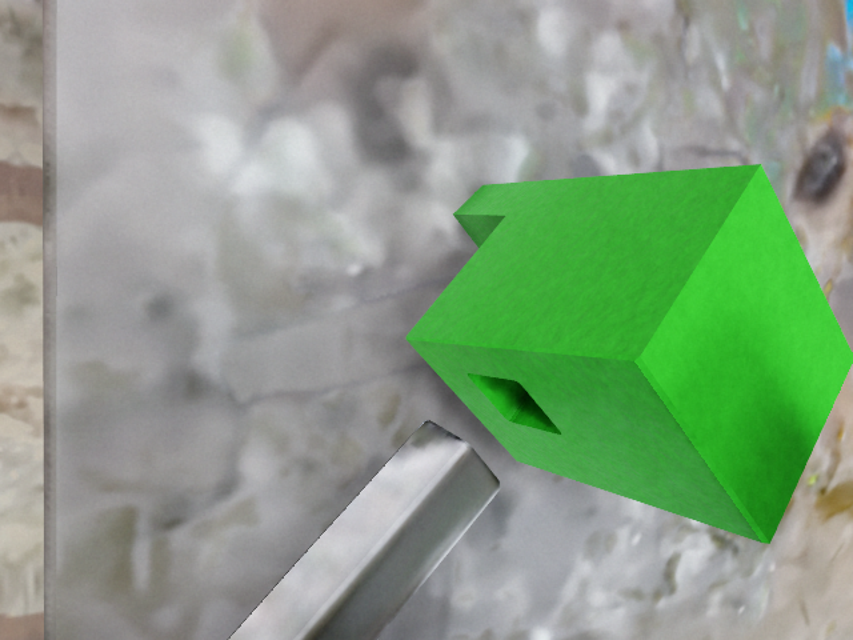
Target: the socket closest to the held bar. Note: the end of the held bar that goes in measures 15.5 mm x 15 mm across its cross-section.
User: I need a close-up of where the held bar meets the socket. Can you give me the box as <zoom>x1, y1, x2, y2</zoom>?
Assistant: <zoom>210, 210, 640, 640</zoom>
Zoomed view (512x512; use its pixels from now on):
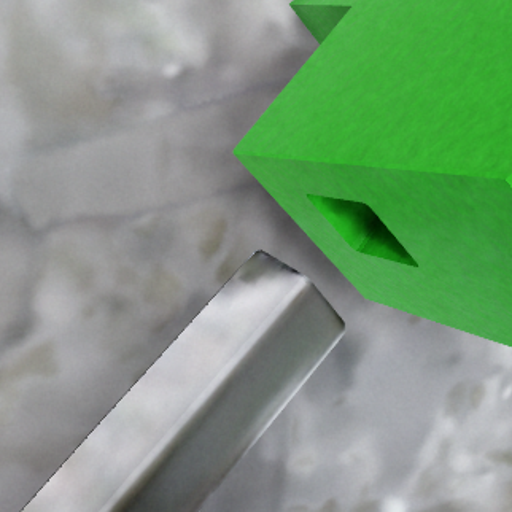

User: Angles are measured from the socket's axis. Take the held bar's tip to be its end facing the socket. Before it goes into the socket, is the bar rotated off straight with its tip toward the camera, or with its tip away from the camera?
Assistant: It's rotated with its tip toward the camera.

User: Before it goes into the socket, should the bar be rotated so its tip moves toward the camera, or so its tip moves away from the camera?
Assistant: It should be rotated so its tip moves away from the camera.

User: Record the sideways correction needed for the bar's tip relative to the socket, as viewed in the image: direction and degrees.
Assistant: Left, 5.3°

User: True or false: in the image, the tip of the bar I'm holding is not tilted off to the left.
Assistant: True

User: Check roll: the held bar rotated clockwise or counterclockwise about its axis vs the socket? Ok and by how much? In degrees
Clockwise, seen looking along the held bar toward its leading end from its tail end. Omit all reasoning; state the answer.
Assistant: clockwise, 7.5°

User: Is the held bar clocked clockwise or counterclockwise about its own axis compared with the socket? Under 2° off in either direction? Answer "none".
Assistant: clockwise

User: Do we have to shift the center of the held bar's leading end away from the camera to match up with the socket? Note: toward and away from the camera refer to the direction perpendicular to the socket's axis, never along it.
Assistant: no

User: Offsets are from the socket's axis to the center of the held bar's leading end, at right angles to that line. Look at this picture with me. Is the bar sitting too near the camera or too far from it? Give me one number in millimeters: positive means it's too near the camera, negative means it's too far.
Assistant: -1.6 mm
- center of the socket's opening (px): [360, 229]
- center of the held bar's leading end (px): [303, 286]
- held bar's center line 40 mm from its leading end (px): [134, 480]
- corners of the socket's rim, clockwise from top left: [303, 193], [367, 203], [421, 268], [354, 251]
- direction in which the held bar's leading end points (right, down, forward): [0.67, -0.69, 0.27]
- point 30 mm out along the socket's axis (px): [257, 375]
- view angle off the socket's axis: 70.5°
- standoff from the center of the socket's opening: 13.7 mm
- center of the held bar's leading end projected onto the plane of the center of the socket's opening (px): [347, 223]
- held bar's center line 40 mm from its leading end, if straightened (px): [150, 499]
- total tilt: 6.6°
